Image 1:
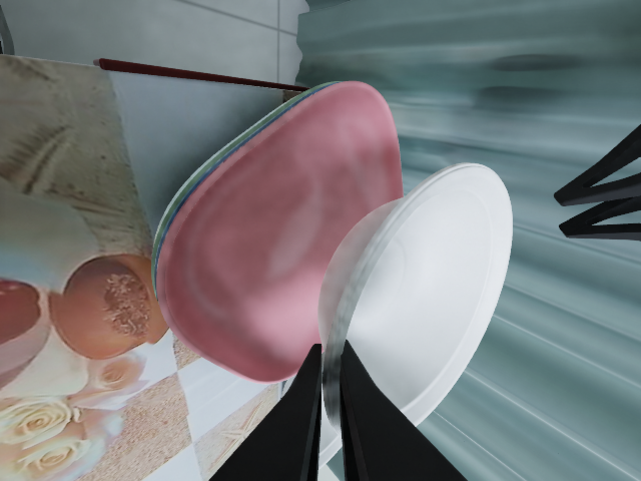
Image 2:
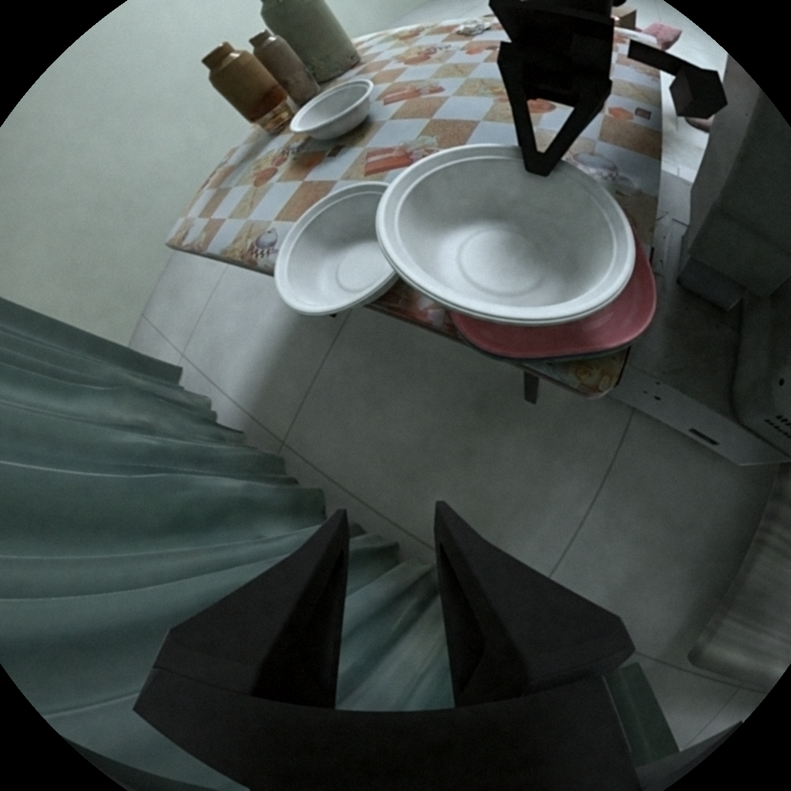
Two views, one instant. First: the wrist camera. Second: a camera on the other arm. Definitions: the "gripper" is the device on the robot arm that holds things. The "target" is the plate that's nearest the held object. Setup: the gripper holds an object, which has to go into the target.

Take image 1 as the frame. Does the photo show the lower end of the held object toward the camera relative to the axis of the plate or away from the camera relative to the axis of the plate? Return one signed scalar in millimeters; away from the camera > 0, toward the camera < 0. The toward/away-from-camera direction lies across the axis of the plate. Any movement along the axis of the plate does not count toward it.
31.9

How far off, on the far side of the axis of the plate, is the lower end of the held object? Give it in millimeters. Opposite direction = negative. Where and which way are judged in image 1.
31.9

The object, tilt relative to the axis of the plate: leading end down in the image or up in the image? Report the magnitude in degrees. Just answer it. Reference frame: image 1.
Down, 1.1°

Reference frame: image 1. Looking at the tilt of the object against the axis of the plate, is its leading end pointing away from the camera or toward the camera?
Away

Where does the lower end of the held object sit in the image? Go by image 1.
(373, 279)

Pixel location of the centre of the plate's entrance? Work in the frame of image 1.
(328, 253)

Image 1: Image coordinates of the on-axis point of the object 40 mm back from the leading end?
(436, 311)

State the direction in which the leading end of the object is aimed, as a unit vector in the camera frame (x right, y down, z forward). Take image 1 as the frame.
[-0.60, -0.28, 0.75]

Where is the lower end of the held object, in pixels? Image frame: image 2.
(503, 259)

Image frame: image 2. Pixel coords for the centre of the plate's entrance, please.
(545, 252)

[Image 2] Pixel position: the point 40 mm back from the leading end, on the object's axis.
(509, 211)

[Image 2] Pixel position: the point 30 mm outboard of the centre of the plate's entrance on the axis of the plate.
(545, 223)

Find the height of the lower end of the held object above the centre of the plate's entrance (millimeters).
15.5 mm

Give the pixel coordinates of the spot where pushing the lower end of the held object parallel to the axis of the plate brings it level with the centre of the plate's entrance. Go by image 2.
(506, 272)

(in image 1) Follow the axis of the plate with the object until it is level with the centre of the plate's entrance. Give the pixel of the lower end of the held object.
(353, 268)

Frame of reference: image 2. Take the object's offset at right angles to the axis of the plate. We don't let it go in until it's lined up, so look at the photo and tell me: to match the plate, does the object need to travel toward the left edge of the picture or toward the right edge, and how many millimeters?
Toward the right edge, 27.5 mm

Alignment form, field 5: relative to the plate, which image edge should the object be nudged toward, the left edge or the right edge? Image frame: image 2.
Right edge
